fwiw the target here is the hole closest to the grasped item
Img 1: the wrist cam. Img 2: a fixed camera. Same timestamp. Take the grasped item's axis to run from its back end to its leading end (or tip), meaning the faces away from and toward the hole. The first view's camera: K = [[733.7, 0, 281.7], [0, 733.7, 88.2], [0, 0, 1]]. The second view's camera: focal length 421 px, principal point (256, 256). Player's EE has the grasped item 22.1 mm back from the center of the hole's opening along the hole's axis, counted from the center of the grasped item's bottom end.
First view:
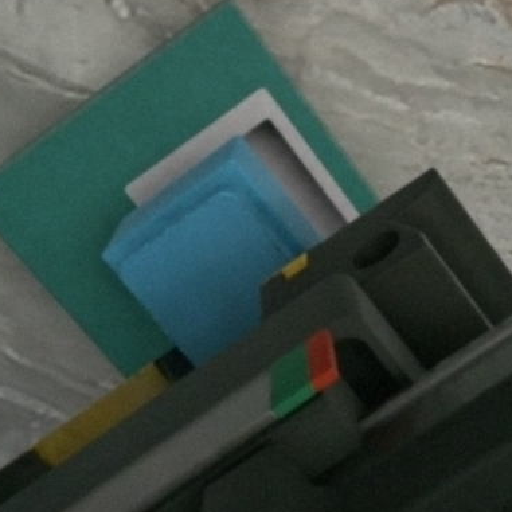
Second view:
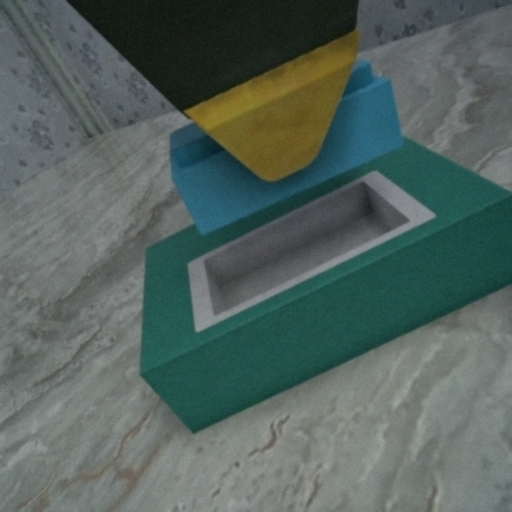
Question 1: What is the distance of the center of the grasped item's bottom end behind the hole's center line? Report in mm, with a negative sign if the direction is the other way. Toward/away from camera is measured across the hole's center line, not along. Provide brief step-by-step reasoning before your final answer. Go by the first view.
The first view: leading end at (270, 288), hole at (290, 262)
The second view: leading end at (288, 175), hole at (295, 242)
Let g be the gap along the axis, d the offset away from the first view's camera, and s the offset to the right in the first view
s ≈ -5.7 mm
In the first view it looks 4.6 mm out along the axis: 0.42 g + 0.91 d + 0.03 s = 4.6
In the second view it looks 20.3 mm out along the axis: 0.84 g + 0.21 d - 0.5 s = 20.3
Solving: g = 22.0 mm, d = -4.9 mm
So: -4.9
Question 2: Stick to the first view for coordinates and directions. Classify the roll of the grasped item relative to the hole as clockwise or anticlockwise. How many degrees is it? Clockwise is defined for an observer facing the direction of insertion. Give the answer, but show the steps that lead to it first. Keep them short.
Across its leading end, its midline runs from (213, 329) to (329, 247)
Matched to the hole, that would run from (212, 328) to (330, 248)
So it's rolled about 1° anticlockwise
So: 1 degree anticlockwise
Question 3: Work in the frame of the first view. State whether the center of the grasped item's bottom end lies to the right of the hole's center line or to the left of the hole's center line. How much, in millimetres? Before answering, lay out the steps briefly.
Leading end at (270, 288), hole at (290, 262)
Gap along the axis ≈ 22.1 mm
Pushed straight in, it lands at (264, 248)
Its miss has a component of 23.0 px to the left
Scale that way ≈ 4.04 px/mm
Offset = 23.0 / 4.04 = 5.7 mm
So: 5.7 mm left
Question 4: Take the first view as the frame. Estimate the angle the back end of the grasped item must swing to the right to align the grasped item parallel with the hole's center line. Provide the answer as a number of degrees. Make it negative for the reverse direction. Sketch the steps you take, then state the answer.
Leading end at (270, 288)
10 mm back along its center line: (269, 311)
If it were straight, that would be at (273, 311)
The difference has a component of 3.8 px to the left
At about 4.91 px/mm, that's 3.8 / 4.91 = 0.8 mm
Its back end leans asin(0.8 / 10) = 5° that way, so its leading end points to the right
So: 5
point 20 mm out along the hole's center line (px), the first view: (299, 300)
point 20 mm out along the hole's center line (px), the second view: (273, 194)
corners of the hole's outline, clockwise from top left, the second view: (203, 260), (363, 181), (411, 221), (213, 316)
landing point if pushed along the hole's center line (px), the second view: (311, 229)
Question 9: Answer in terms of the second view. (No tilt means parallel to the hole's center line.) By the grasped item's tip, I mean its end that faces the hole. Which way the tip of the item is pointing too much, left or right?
It points too much to the left.
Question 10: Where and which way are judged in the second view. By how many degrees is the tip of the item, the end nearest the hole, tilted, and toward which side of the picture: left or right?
3° to the left
